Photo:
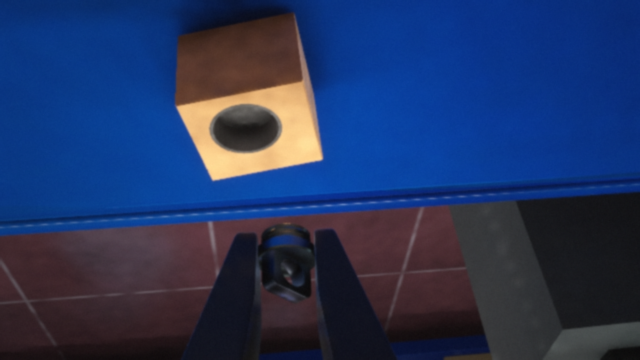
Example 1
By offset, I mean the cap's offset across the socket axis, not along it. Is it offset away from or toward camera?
Toward
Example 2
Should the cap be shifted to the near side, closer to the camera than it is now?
No
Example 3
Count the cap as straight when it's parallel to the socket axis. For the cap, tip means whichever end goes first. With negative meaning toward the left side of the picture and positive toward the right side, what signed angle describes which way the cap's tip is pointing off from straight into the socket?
+3°
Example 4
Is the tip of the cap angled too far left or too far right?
Too far right
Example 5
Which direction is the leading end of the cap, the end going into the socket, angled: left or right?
right
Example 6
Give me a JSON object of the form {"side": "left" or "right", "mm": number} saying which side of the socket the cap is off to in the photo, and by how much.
{"side": "right", "mm": 7}
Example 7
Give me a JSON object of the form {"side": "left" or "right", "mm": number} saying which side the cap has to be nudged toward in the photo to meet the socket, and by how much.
{"side": "left", "mm": 7}
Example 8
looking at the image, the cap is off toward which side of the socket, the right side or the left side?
the right side
